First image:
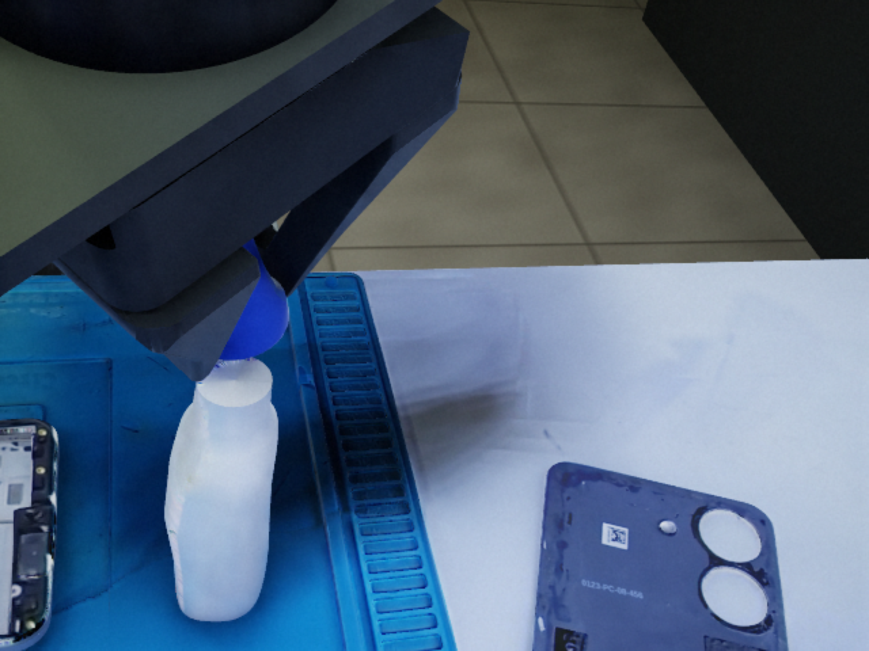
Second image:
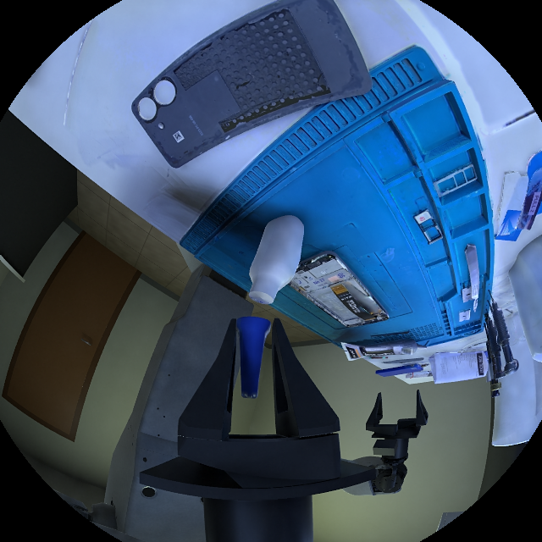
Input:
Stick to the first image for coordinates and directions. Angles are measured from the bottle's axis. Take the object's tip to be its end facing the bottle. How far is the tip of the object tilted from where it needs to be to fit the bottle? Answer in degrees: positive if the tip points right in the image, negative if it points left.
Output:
+10°

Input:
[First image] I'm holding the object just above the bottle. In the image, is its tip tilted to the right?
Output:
Yes

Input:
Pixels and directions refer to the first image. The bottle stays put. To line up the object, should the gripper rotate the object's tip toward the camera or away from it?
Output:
Rotate the tip 5° toward the camera.
